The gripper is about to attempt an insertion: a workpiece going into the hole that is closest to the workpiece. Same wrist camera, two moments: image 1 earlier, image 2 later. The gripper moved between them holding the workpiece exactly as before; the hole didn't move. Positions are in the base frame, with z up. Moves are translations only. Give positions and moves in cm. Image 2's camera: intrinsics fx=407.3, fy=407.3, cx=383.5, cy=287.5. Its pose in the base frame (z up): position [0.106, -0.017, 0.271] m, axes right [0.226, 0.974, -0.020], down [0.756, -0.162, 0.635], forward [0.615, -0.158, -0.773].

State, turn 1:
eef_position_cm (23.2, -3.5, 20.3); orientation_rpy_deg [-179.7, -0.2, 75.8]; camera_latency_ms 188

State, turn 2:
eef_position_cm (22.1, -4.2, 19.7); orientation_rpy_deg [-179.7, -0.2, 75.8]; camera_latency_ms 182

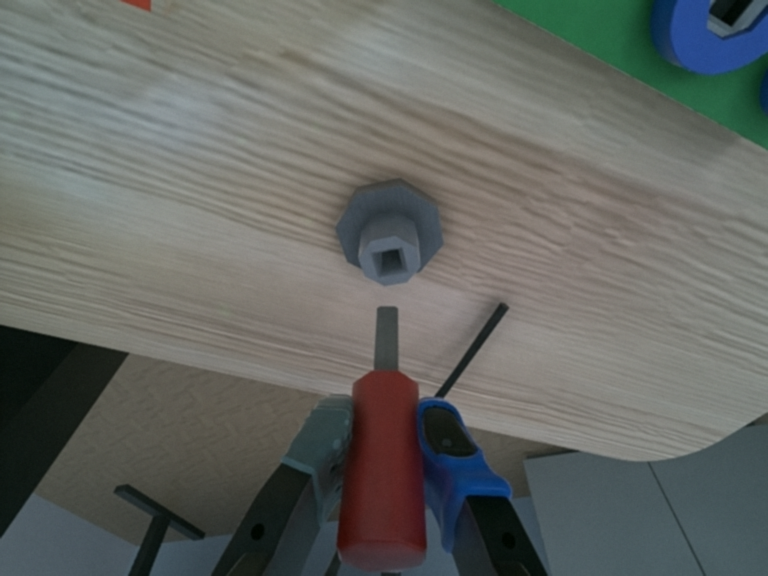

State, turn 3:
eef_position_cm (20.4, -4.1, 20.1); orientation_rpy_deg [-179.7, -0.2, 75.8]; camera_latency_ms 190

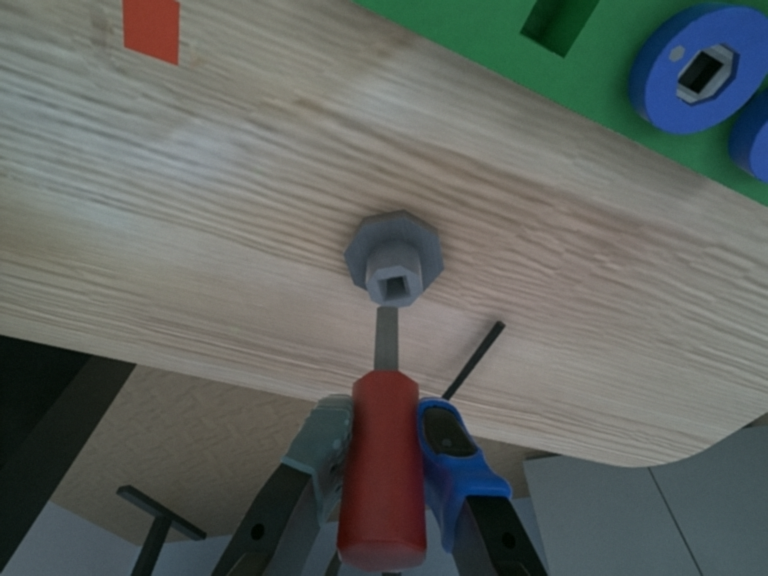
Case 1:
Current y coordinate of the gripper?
-4.1 cm
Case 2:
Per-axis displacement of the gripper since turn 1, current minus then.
(-2.8, -0.6, -0.2)
